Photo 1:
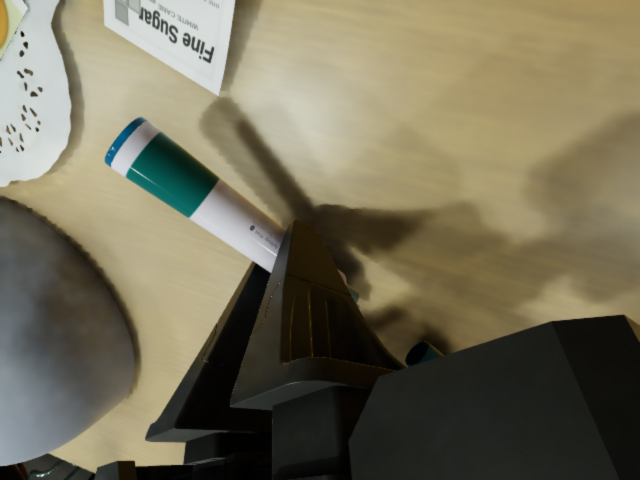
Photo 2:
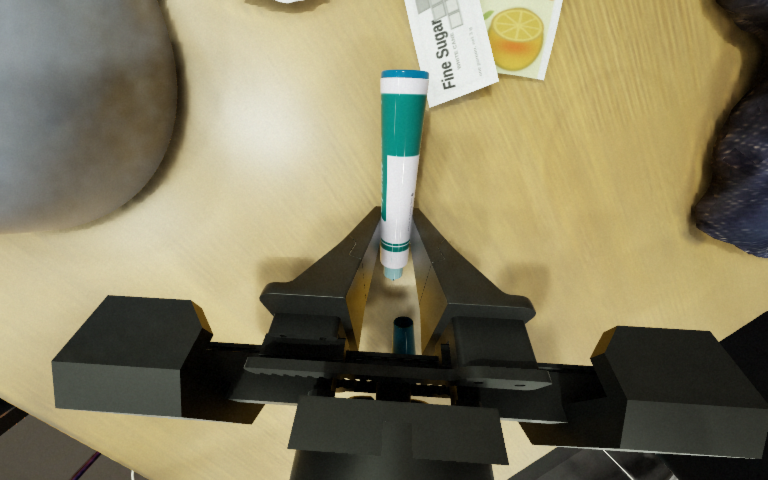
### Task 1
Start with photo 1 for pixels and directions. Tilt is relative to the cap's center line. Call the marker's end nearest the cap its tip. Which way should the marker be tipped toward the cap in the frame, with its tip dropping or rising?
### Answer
dropping
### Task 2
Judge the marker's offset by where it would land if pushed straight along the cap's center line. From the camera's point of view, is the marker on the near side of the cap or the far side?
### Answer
The far side.
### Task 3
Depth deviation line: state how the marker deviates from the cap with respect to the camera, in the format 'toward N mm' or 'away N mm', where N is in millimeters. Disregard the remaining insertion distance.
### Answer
away 5 mm
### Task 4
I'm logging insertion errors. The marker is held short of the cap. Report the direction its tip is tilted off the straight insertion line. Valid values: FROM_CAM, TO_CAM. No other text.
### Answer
FROM_CAM
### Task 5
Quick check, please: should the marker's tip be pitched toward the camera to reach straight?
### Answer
Yes
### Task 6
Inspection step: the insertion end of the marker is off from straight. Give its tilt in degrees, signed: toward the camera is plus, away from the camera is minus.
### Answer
-14°
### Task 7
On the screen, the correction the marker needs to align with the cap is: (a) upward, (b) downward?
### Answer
(a) upward
